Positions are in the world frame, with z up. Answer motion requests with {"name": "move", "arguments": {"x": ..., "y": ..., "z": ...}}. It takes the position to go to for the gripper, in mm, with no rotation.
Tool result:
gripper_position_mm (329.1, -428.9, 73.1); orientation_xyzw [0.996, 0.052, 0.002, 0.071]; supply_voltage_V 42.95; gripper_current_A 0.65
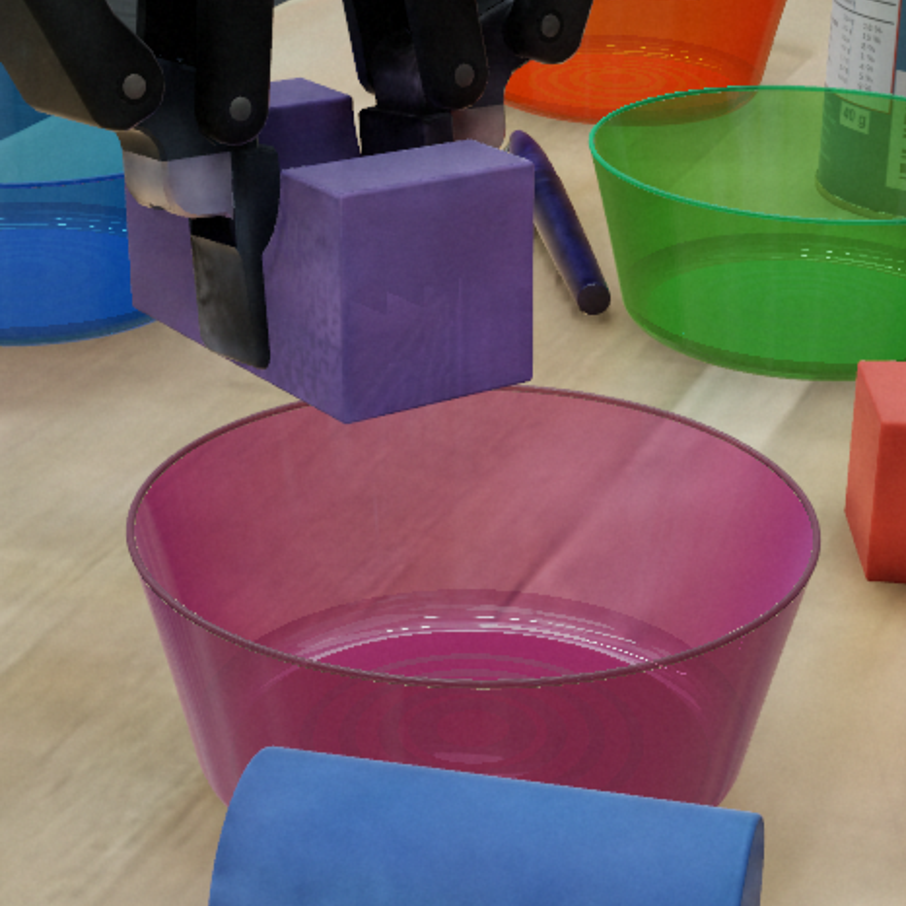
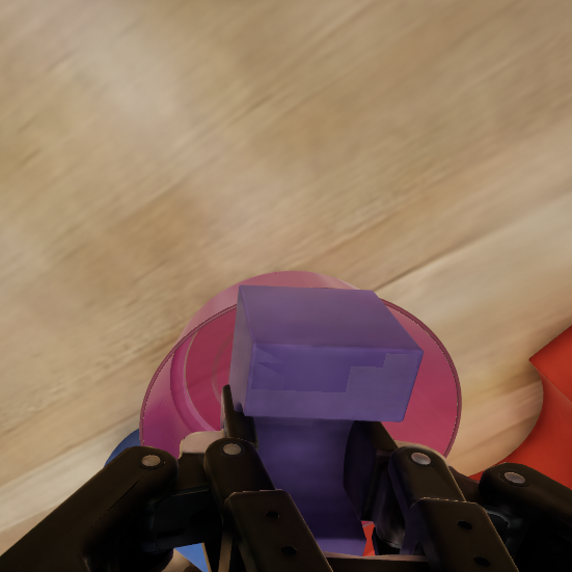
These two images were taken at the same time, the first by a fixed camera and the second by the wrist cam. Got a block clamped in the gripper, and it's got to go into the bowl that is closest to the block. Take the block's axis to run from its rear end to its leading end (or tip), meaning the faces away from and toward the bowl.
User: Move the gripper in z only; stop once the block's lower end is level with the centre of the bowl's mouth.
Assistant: {"name": "move", "arguments": {"x": 329.1, "y": -428.9, "z": 49.6}}
